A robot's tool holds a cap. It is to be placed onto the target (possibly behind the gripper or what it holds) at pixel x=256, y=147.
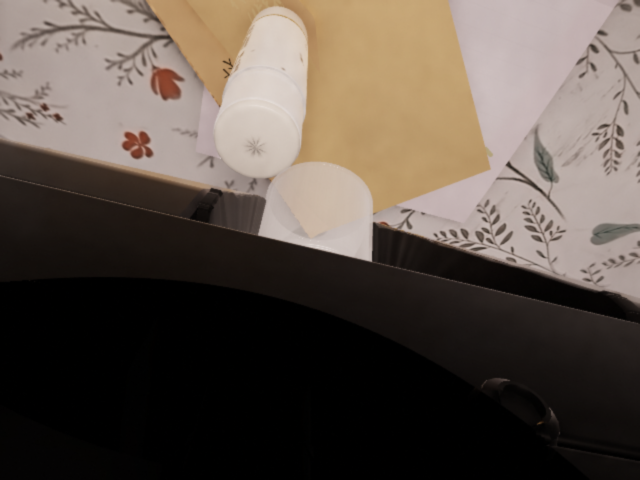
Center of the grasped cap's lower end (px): (319, 205)
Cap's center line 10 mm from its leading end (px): (315, 234)
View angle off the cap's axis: 42 deg
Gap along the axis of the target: 15.5 mm
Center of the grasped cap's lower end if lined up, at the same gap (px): (249, 181)
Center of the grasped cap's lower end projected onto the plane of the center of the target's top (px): (318, 170)
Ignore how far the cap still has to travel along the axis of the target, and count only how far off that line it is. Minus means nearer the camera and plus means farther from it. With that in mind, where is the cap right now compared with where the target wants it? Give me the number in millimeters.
+4.9 mm
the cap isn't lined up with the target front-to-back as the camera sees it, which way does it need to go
forward, toward the camera
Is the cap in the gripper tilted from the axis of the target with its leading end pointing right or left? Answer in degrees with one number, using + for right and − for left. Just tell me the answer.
4
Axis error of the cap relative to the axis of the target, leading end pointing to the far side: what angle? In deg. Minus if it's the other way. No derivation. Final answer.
-5
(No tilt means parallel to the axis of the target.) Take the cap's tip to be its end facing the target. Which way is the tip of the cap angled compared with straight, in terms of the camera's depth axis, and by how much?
Toward the camera, 5°
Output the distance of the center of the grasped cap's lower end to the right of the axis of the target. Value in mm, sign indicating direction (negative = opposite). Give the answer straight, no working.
17.1
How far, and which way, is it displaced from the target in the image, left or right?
17.1 mm right
